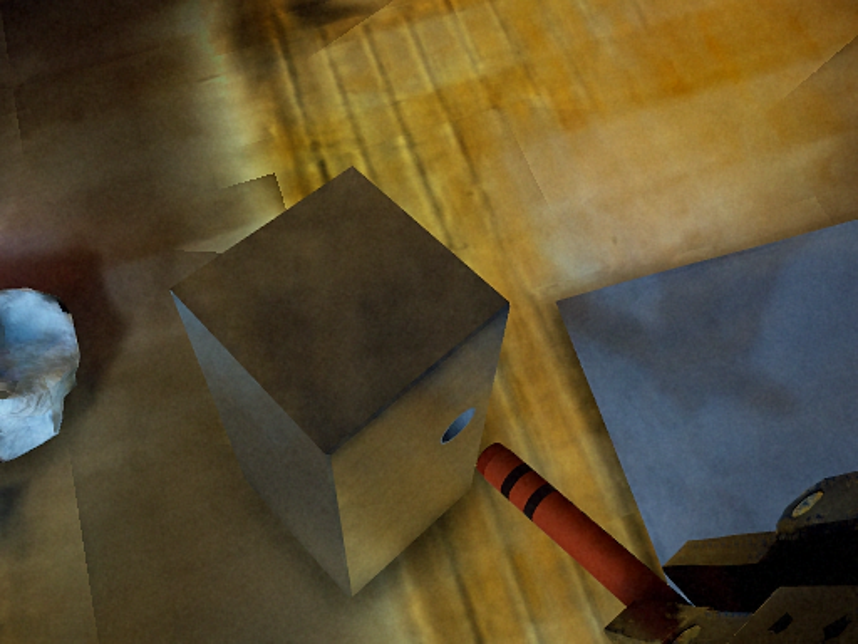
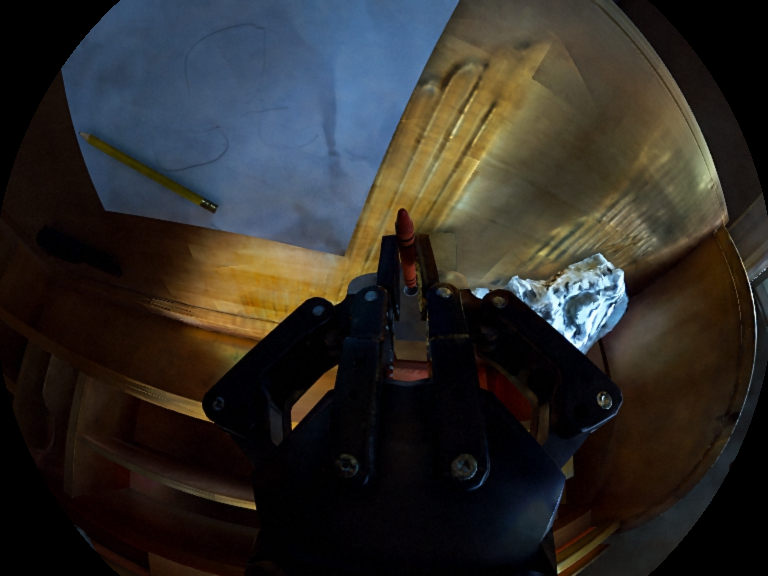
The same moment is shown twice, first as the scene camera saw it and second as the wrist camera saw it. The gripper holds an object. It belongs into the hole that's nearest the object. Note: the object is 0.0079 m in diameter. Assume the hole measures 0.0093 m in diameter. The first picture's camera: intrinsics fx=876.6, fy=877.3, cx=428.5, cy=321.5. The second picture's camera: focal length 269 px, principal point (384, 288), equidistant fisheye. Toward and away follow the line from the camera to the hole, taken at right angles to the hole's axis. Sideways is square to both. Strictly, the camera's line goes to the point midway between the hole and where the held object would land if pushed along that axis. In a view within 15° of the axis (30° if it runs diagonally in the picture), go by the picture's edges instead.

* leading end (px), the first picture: (488, 456)
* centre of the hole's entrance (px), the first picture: (457, 425)
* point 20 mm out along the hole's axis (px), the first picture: (526, 492)
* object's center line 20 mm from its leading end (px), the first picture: (558, 517)
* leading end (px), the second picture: (410, 282)
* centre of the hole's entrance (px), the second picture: (411, 289)
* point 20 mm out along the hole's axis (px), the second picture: (409, 273)
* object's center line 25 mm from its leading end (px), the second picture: (409, 269)
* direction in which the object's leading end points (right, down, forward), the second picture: [0.13, 0.30, 0.94]
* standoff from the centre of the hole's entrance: 9.1 mm
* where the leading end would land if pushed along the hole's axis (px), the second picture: (411, 290)
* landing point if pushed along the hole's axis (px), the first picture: (457, 426)

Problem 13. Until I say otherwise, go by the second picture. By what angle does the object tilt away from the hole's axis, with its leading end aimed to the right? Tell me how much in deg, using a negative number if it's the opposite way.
0

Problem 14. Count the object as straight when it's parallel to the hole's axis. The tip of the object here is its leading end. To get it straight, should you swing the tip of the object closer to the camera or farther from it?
closer

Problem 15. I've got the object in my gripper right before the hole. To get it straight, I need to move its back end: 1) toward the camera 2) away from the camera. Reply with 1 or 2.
2

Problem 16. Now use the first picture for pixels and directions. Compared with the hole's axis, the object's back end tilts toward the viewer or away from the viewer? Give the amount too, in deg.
15° toward

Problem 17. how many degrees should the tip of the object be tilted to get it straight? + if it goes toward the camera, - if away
+15°
